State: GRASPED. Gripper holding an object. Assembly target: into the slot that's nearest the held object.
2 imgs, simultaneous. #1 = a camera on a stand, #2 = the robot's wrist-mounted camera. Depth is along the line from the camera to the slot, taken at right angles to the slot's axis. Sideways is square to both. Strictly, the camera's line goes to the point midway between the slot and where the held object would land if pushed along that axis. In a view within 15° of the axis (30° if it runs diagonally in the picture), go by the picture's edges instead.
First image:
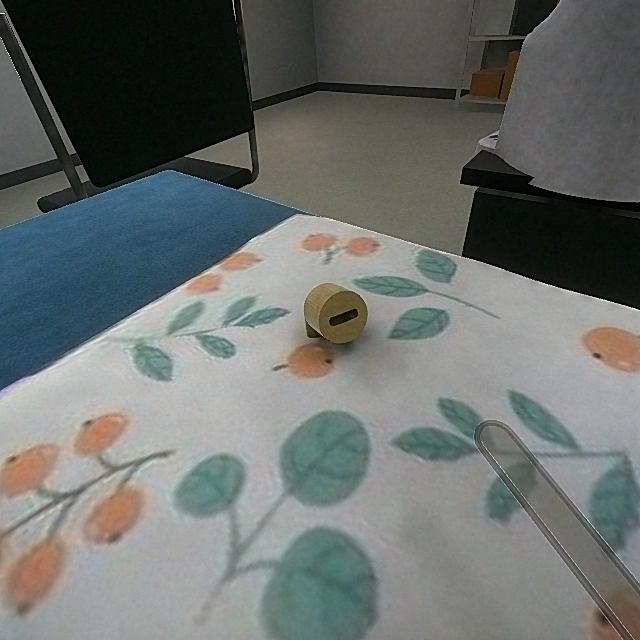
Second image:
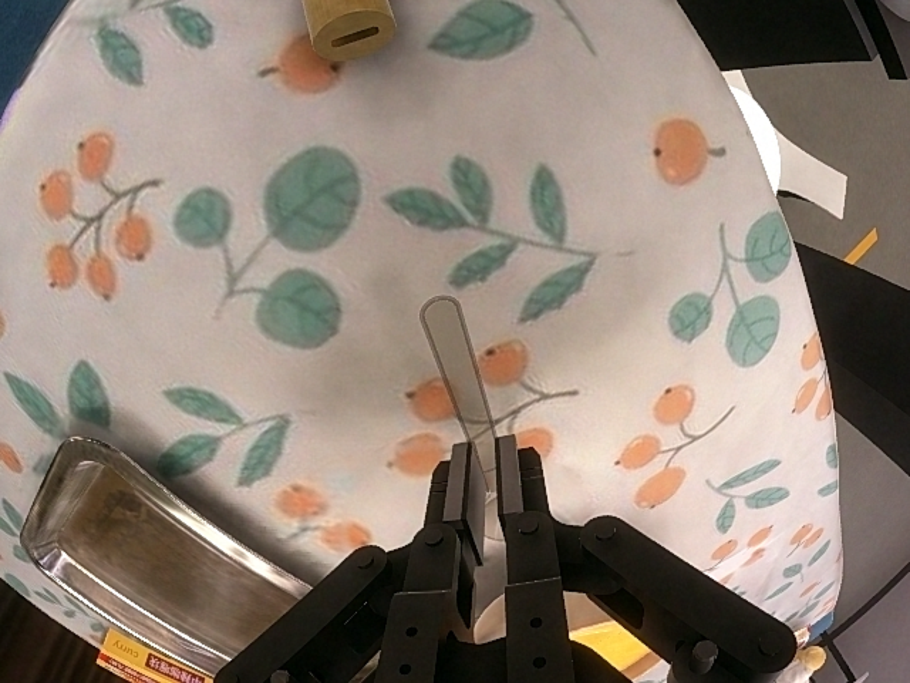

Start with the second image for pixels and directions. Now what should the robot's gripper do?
Swing the object's tail end 33.1° nearer to the camera, pivoting on its leading end. Roll it 6.7° anticlockwise, as seen from its tail end. Shift the object 0.007 m nearer to the camera. Then guide it straight in.
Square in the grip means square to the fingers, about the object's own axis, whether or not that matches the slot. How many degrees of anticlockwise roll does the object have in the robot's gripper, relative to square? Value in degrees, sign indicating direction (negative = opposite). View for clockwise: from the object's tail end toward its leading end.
-15.4
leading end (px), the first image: [482, 422]
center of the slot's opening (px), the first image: [343, 317]
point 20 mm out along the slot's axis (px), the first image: [368, 332]
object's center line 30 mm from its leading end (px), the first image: [587, 557]
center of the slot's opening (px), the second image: [354, 37]
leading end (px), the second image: [435, 296]
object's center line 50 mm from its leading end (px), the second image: [478, 427]
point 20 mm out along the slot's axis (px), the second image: [372, 97]
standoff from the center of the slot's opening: 0.072 m
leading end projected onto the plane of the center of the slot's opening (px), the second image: [361, 49]
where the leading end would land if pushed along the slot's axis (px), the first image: [348, 331]
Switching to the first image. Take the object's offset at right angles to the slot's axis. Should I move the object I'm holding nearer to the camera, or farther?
I should move it nearer.
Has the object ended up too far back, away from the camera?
Yes
